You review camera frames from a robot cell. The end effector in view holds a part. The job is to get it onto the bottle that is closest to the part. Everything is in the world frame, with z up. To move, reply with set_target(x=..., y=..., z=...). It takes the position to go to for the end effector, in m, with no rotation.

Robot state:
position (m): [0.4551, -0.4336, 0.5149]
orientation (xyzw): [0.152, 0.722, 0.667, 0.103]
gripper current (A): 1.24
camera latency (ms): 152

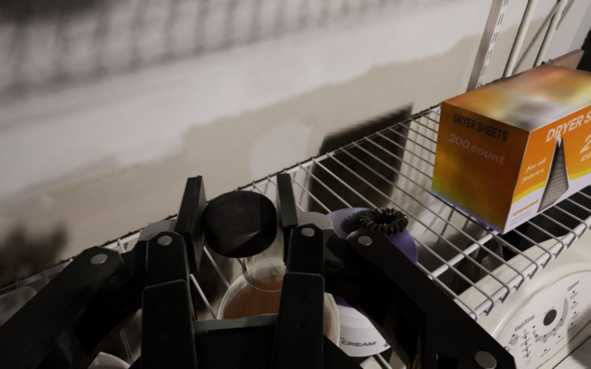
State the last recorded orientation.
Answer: [0.152, 0.722, 0.667, 0.103]
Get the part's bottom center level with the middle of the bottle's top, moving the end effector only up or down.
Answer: set_target(x=0.4551, y=-0.4336, z=0.5009)
